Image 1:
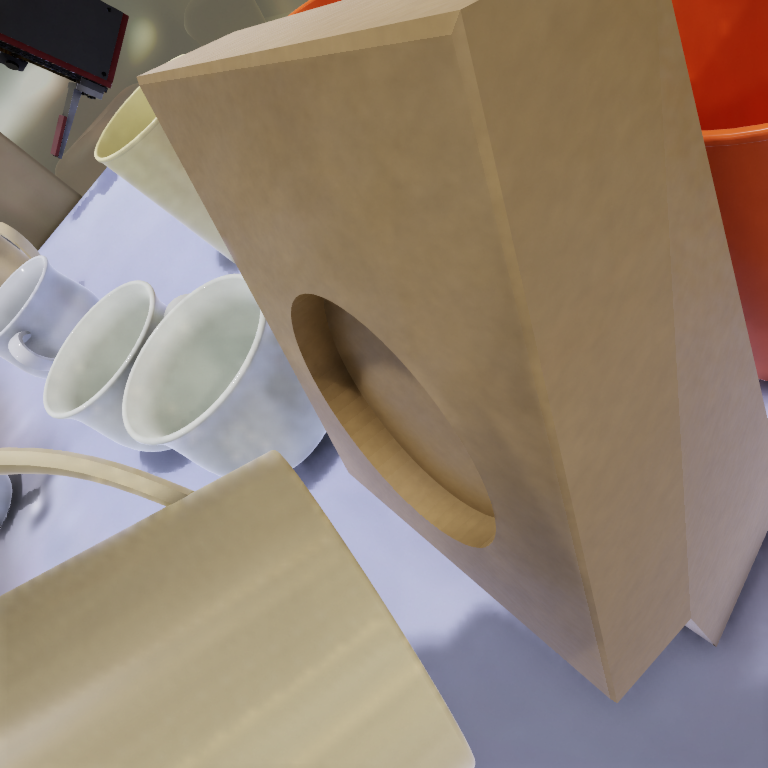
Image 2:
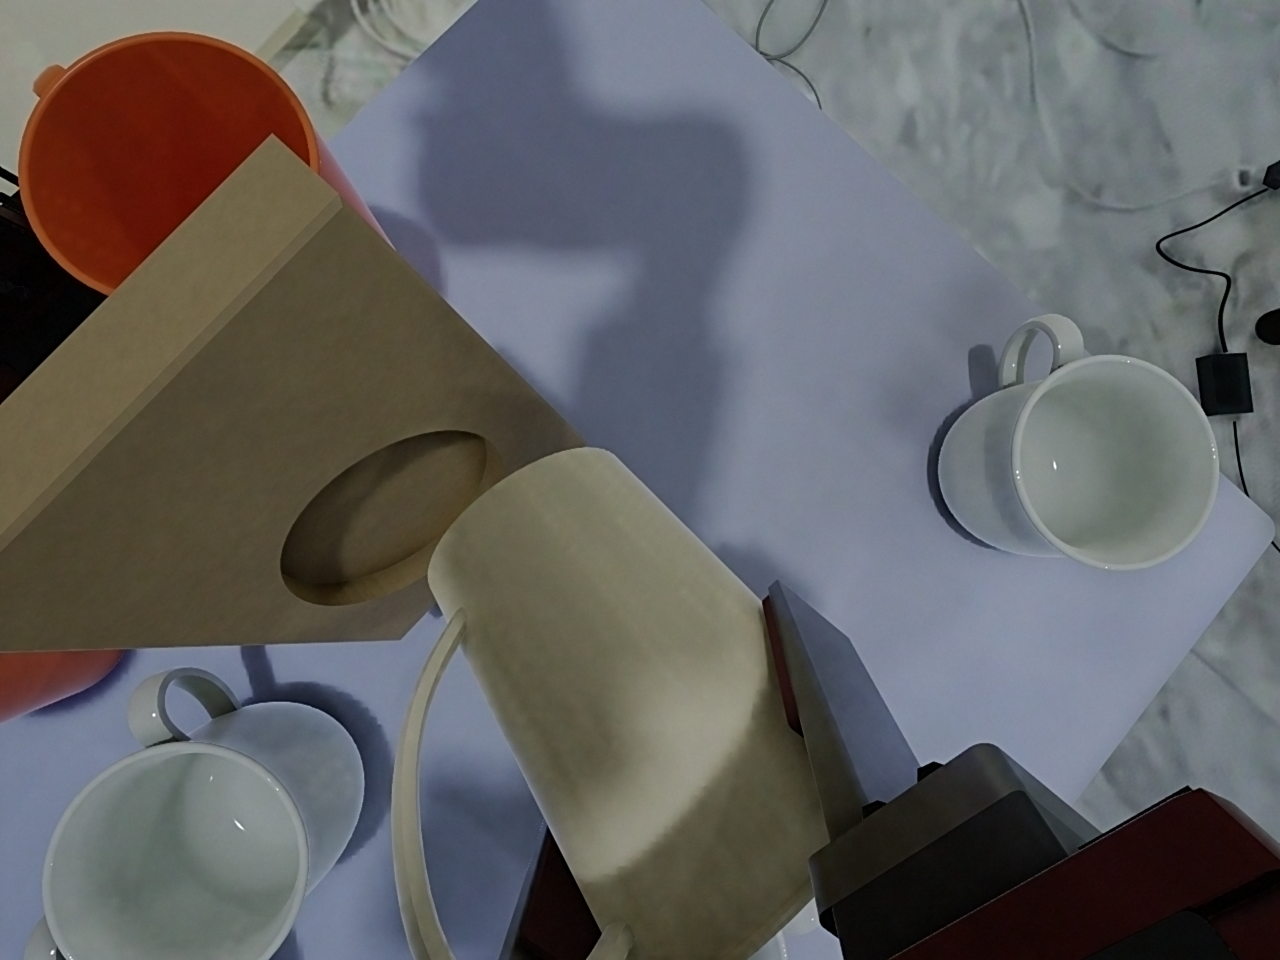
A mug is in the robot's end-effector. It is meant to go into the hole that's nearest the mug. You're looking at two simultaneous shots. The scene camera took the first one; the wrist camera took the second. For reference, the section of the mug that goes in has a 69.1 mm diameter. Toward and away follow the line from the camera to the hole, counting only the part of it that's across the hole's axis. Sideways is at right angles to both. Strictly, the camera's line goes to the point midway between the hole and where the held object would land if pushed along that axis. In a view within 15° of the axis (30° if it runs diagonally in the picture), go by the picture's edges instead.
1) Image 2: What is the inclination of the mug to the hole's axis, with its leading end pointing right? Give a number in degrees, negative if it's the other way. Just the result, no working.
+6

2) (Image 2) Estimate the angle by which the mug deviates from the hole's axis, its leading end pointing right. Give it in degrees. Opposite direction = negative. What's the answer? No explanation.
+6

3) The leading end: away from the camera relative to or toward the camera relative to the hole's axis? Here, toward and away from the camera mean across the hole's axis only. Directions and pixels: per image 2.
Away

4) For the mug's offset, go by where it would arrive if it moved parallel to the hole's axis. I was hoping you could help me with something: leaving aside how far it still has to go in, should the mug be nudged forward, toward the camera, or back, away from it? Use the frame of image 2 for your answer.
forward
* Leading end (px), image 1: (366, 595)
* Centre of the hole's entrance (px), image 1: (383, 425)
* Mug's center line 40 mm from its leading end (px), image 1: (180, 729)
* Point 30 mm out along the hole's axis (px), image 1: (278, 507)
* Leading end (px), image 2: (533, 527)
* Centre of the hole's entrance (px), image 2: (407, 522)
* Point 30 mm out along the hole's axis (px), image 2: (463, 590)
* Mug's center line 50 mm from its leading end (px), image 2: (629, 659)
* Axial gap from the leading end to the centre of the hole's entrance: 28 mm
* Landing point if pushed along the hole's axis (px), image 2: (481, 471)
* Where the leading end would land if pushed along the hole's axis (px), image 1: (466, 506)
